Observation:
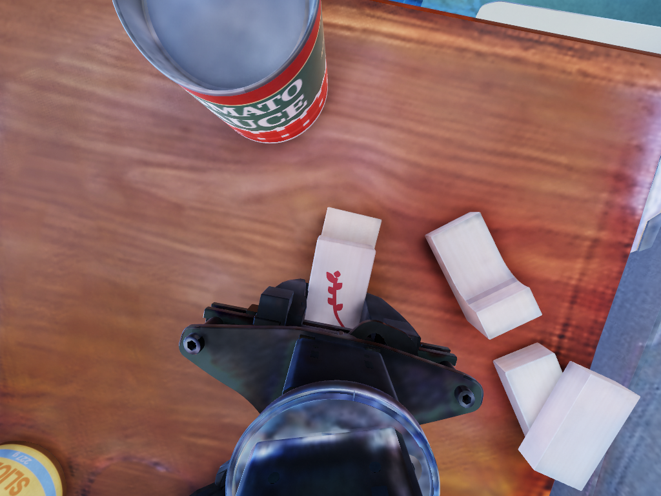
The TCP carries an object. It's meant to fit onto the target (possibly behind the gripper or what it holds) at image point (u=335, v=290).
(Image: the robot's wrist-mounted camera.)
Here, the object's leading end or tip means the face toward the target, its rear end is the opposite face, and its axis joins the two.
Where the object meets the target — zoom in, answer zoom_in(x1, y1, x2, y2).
zoom_in(150, 90, 480, 420)
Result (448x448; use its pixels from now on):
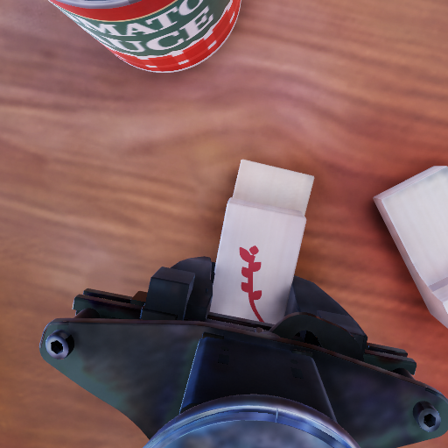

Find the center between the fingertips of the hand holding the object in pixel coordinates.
(246,299)

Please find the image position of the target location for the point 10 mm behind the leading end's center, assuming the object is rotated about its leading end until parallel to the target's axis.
(250,282)

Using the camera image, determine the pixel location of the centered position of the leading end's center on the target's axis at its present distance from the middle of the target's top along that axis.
(252,275)

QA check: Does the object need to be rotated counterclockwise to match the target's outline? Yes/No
No

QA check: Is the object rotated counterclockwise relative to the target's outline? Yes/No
Yes

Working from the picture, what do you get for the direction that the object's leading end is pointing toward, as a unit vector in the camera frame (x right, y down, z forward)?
[0.02, -0.18, 0.98]

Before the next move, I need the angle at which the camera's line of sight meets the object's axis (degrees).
18.9 deg

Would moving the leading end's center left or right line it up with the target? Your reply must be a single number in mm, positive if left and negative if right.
-0.5

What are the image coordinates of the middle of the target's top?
(252,273)

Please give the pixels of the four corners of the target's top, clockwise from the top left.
(240,157), (315,175), (263,380), (193,364)

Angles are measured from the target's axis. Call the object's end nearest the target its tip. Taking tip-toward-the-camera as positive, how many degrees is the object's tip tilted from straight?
3.4 degrees

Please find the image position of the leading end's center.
(251,275)

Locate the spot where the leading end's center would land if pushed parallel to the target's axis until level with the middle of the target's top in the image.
(251,273)

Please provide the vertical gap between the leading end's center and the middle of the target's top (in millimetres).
4.0 mm
